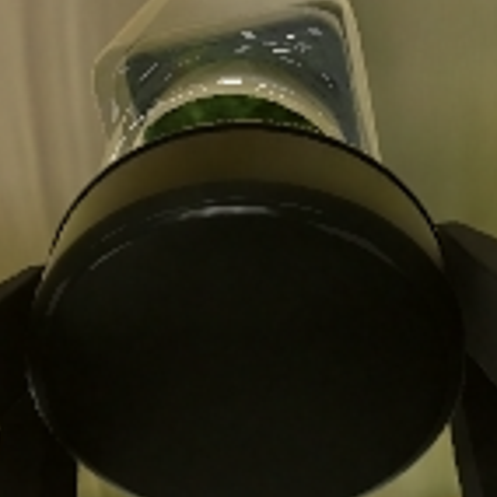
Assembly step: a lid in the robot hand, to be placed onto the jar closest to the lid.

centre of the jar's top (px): (232, 209)
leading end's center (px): (247, 308)
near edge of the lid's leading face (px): (279, 120)
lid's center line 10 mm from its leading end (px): (245, 370)
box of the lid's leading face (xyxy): [48, 118, 448, 446]
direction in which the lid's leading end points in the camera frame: [0.00, -0.63, 0.78]
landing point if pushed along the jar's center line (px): (258, 209)
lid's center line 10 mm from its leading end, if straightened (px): (240, 367)
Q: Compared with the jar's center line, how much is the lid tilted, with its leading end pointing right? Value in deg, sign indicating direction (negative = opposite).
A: -3
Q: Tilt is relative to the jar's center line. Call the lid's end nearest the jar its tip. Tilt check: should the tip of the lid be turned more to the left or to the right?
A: right
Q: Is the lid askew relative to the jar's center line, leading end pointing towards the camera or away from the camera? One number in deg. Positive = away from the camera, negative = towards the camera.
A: -2
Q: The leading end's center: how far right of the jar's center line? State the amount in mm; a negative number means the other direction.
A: 3.5
